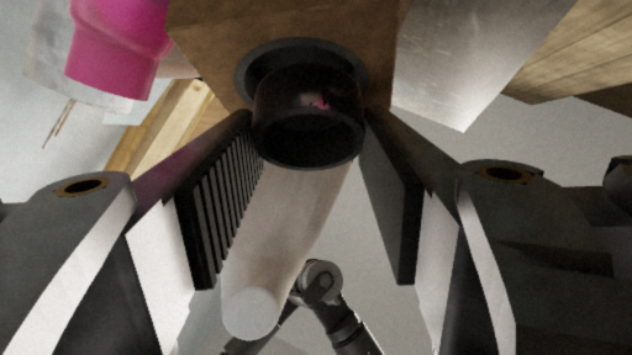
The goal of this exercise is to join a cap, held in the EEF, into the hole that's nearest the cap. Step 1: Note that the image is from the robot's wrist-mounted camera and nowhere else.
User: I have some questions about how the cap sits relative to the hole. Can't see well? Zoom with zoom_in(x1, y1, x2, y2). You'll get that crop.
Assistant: zoom_in(160, 0, 390, 230)
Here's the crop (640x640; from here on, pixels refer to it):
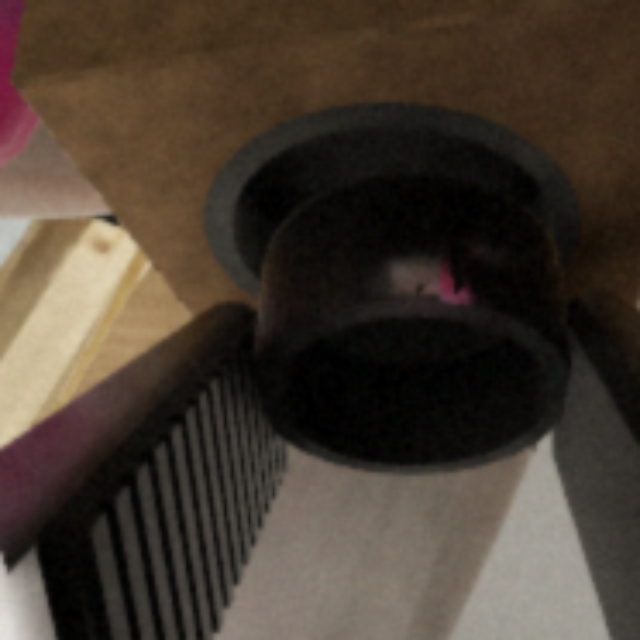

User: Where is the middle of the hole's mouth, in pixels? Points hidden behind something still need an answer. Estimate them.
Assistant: [393, 242]

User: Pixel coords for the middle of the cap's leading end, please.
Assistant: [412, 278]

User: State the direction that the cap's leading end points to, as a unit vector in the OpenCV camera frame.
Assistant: [-0.02, -0.89, 0.45]

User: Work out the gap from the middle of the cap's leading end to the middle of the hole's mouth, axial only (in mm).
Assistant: 3.8

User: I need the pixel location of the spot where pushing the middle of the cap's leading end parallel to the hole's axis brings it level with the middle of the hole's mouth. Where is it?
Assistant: [412, 251]

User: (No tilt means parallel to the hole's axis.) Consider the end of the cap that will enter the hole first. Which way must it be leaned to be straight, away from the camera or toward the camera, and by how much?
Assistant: Toward the camera, 5.9°

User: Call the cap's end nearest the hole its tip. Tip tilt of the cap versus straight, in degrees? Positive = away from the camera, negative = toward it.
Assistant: +5.9°

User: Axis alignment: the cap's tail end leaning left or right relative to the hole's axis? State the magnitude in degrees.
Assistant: 0.1° left

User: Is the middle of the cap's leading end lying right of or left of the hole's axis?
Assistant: right

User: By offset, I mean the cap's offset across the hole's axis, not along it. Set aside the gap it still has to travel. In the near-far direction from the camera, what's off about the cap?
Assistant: It's too far from the camera.

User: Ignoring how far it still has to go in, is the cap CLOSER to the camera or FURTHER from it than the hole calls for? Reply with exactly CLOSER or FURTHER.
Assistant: FURTHER
